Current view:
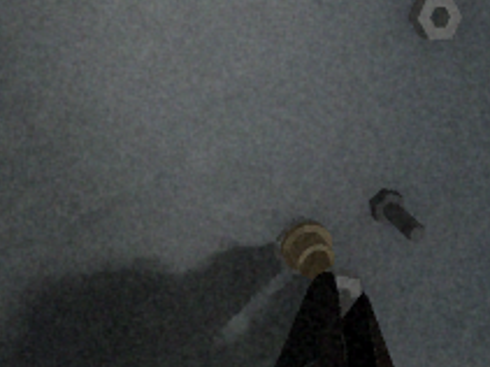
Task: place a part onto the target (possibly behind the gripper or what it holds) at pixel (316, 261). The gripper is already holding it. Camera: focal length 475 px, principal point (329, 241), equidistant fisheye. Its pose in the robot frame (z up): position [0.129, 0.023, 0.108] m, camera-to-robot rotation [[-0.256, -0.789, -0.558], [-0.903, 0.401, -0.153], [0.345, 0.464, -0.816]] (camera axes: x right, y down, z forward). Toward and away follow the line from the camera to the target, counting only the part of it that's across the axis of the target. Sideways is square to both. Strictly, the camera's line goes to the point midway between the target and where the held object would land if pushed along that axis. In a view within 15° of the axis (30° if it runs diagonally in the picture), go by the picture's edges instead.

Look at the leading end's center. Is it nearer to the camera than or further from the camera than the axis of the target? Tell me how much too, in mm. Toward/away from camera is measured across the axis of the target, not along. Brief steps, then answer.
Leading end at (334, 287), target at (316, 261)
Gap along the axis ≈ 2.8 mm
Pushed straight on, it lands at (330, 281)
Its miss has a component of 23.8 px further from the camera
Scale that way ≈ 3.07 px/mm
Offset = 23.8 / 3.07 = 7.8 mm
Answer: 7.8 mm further
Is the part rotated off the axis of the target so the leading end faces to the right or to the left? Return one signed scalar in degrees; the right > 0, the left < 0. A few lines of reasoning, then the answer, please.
Leading end at (334, 287)
10 mm back along its center line: (347, 307)
If it were straight, that would be at (348, 309)
The difference has a component of 0.3 px to the left
At about 4.16 px/mm, that's 0.3 / 4.16 = 0.1 mm
Its back end leans asin(0.1 / 10) = 1° that way, so its leading end points to the right
Answer: 1
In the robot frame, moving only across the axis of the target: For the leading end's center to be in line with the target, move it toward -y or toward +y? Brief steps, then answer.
Move to the right ≈ -0.2 mm, along [0.19, -0.98, 0.00]
Move further from the camera ≈ -7.7 mm, along [-0.98, -0.19, 0.00]
y: -0.2 × -0.98 + -7.7 × -0.19 = 1.7 mm
Answer: +y
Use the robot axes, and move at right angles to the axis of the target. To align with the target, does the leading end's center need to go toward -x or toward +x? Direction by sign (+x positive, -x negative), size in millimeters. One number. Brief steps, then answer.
Move to the right ≈ -0.2 mm, along [0.19, -0.98, 0.00]
Move further from the camera ≈ -7.7 mm, along [-0.98, -0.19, 0.00]
x: -0.2 × 0.19 + -7.7 × -0.98 = 7.5 mm
Answer: 7.5
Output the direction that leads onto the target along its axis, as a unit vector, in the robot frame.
[0.00, 0.00, -1.00]
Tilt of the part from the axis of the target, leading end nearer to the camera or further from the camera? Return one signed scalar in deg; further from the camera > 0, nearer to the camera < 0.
4
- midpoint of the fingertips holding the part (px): (338, 277)
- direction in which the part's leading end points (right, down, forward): [-0.31, -0.41, 0.86]
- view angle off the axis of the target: 36 degrees
